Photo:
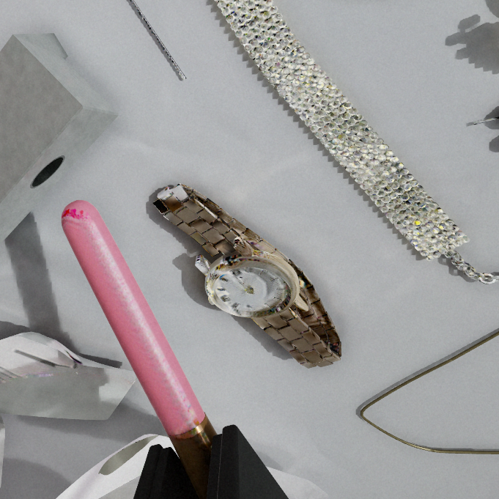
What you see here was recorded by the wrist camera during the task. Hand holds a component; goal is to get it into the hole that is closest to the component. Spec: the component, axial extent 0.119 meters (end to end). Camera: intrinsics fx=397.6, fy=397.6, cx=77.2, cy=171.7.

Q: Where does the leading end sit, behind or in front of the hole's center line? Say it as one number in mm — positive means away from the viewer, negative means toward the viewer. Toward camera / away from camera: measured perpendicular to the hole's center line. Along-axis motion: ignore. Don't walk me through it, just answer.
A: -2
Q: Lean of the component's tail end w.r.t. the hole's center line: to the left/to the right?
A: Left
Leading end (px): (71, 202)
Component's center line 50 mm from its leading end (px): (150, 352)
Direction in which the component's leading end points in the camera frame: [-0.47, -0.85, 0.24]
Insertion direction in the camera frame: [-0.66, -0.72, 0.21]
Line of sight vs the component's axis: 80°
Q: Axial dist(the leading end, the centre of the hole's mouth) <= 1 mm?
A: No
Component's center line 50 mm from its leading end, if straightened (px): (183, 327)
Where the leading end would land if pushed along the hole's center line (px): (44, 173)
